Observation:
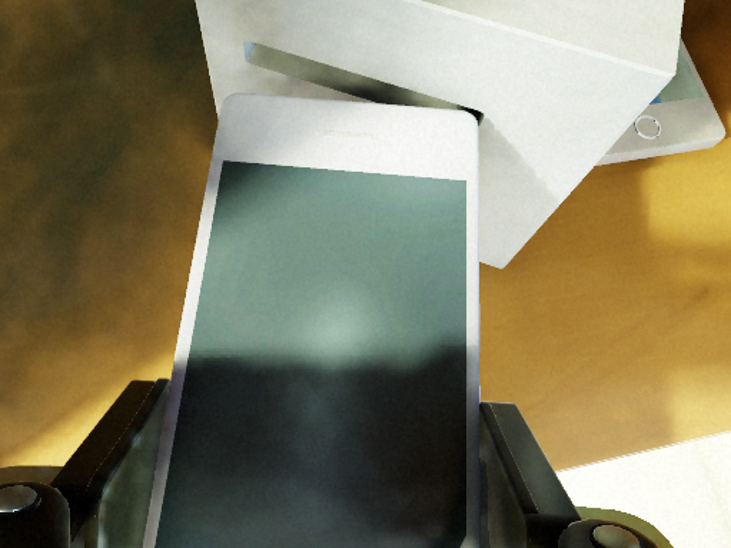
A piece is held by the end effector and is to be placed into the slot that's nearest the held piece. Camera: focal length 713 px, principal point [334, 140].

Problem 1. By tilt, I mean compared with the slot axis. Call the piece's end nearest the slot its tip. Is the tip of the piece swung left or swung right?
It's swung left.
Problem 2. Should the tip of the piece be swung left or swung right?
It should be swung right.
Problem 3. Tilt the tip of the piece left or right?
Right
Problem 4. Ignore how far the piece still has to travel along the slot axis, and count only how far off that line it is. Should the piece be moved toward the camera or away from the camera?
away from the camera
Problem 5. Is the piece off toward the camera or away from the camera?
toward the camera
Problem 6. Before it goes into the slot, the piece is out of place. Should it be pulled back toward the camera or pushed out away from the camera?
Pushed out
